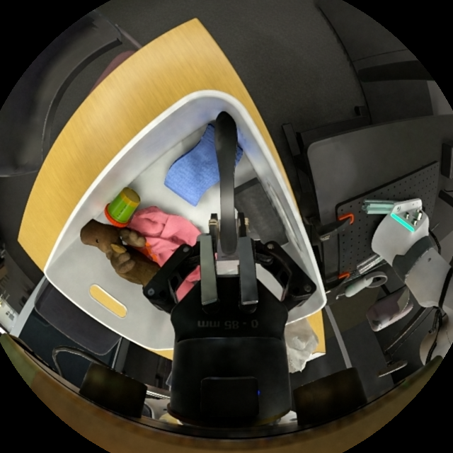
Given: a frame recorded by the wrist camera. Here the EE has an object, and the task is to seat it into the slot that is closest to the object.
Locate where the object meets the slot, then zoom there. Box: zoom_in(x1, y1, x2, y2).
zoom_in(190, 210, 290, 310)
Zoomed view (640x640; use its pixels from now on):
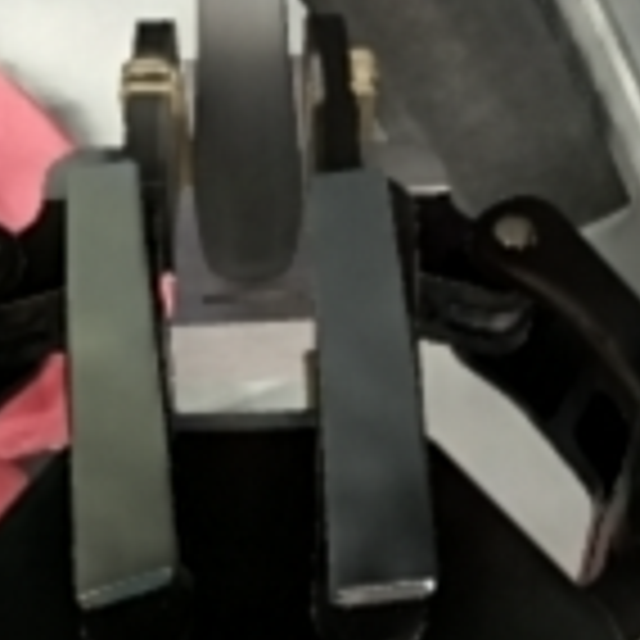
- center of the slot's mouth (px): x=253, y=297
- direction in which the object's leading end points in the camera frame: [0.03, 0.78, 0.63]
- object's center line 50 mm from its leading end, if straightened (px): x=239, y=65
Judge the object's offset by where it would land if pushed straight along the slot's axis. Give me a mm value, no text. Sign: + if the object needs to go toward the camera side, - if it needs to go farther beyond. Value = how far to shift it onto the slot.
3
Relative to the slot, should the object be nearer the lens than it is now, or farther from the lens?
Nearer
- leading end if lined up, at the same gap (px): x=252, y=289
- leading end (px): x=250, y=278
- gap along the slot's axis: 2 mm
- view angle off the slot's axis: 47.5°
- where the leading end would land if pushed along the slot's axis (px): x=250, y=286
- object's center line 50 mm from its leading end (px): x=245, y=83
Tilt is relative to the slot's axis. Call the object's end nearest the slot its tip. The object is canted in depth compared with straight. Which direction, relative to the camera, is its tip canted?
Away from the camera
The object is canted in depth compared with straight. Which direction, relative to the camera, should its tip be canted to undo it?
Toward the camera
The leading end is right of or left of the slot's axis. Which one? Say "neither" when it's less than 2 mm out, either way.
neither
